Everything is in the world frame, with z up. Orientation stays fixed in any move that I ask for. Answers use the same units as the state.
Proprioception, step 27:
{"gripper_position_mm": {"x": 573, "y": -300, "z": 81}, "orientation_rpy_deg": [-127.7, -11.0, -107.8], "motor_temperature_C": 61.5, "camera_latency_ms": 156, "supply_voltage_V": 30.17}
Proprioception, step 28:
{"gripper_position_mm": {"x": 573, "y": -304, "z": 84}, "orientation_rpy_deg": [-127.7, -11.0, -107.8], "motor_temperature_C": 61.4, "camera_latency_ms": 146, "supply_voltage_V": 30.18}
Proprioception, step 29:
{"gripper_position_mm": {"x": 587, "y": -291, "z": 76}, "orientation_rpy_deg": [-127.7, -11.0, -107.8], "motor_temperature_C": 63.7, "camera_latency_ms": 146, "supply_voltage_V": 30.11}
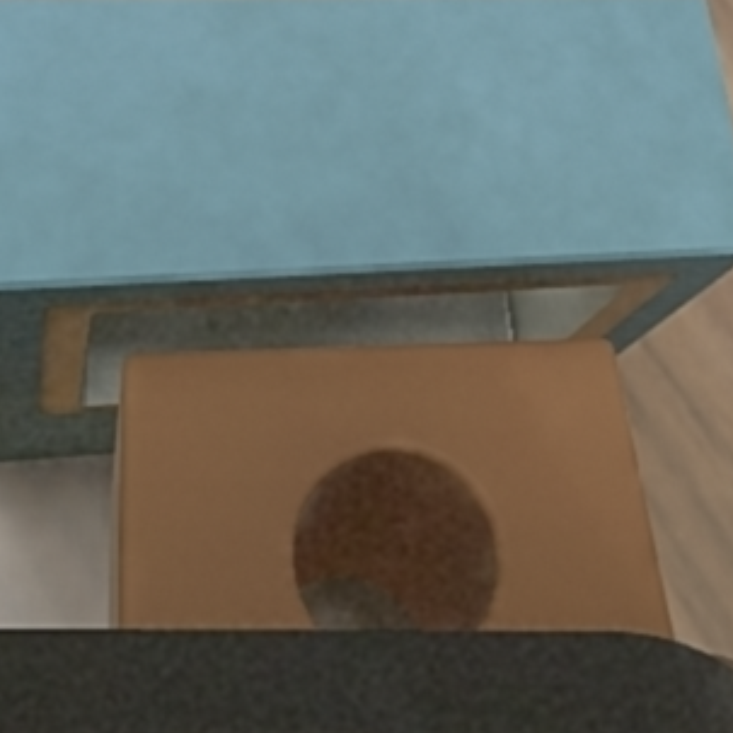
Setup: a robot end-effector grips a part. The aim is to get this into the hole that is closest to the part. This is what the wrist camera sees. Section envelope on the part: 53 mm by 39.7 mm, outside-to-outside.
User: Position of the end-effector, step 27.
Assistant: {"x": 573, "y": -300, "z": 81}
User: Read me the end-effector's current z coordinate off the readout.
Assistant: 76
